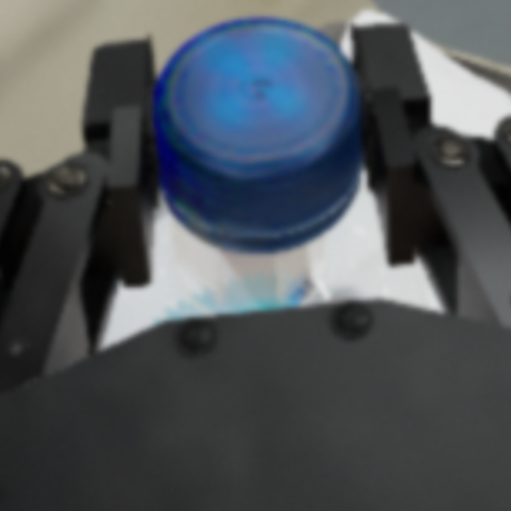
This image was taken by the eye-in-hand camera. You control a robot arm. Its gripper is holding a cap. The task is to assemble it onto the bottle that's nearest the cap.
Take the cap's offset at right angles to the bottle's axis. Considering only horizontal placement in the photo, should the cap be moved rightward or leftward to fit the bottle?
It should be moved leftward.
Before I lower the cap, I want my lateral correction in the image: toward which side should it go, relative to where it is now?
The left.
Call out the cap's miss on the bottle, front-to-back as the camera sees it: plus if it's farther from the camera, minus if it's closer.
-2 mm
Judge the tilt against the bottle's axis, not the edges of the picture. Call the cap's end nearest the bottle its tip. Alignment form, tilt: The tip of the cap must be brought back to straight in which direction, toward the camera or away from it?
The tip must be brought back 7° away from the camera.
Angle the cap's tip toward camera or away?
away
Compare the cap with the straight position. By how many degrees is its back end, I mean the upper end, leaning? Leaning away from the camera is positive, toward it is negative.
+7°
